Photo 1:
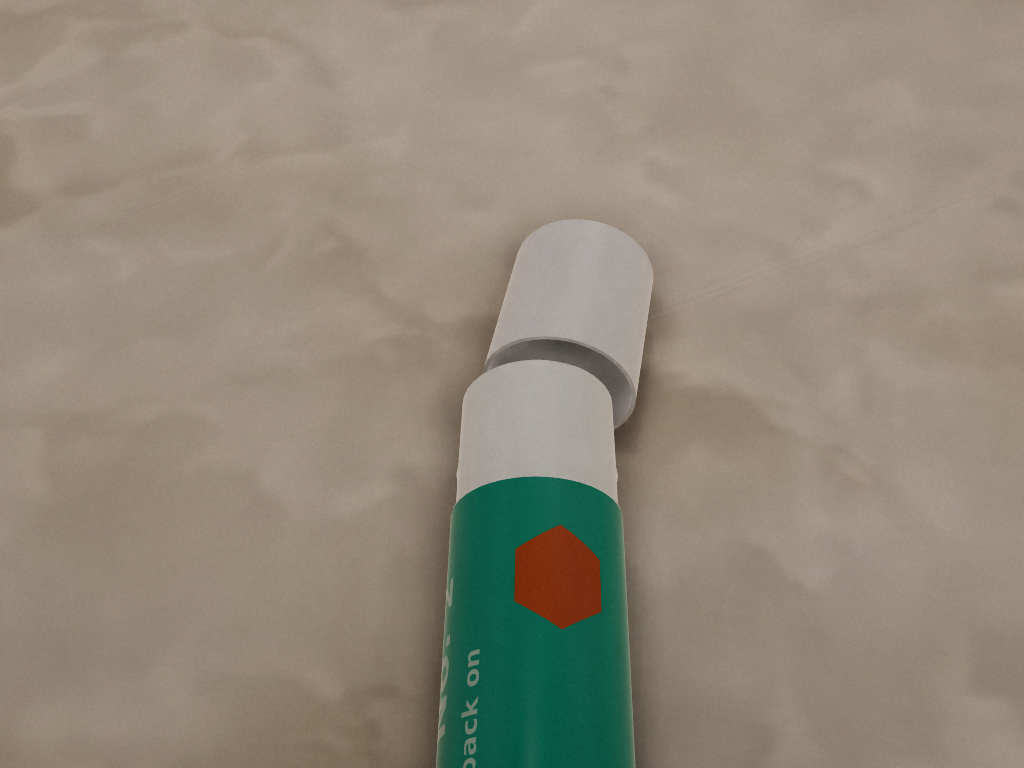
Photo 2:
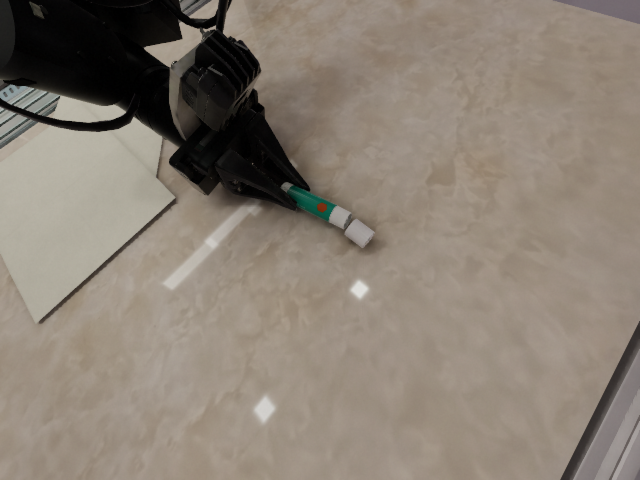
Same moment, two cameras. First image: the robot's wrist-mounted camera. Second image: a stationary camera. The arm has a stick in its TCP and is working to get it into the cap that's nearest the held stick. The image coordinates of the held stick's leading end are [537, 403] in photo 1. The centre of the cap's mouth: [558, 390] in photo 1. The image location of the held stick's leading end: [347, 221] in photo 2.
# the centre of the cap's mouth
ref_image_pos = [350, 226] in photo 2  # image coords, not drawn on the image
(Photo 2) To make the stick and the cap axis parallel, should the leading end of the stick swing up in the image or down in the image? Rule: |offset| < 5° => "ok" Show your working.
Leading end at [347, 221]
50 mm back along its center line: [305, 200]
If it were straight, that would be at [310, 193]
The difference has a component of 8.9 px down in the image
At about 0.97 px/mm, that's 8.9 / 0.97 = 9.2 mm
Its tail end leans asin(9.2 / 50) = 11° that way, so its leading end points up in the image
Answer: Down

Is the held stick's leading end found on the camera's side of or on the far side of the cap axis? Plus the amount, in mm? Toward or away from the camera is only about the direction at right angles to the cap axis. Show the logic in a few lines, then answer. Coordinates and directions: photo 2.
Photo 2: leading end at [347, 221], cap at [350, 226]
Photo 1: leading end at [537, 403], cap at [558, 390]
Let g be the gap along the axis, d the offset away from photo 2's camera, and s the offset downward in photo 2
s ≈ -2.7 mm
In photo 2 it looks 5.5 mm out along the axis: 0.98 g - 0.19 d = 5.5
In photo 1 it looks 2.2 mm out along the axis: 0.77 g + 0.62 d + 0.13 s = 2.2
Solving: g = 5.2 mm, d = -2.3 mm
Answer: Camera's side, 2.3 mm
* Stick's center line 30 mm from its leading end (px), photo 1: [536, 641]
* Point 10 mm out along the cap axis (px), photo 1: [544, 453]
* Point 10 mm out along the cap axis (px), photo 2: [342, 220]
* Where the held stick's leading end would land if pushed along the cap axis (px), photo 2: [352, 224]
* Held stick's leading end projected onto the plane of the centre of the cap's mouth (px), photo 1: [544, 371]

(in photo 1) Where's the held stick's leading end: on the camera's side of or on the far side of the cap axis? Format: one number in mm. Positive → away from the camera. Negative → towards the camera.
-2.9
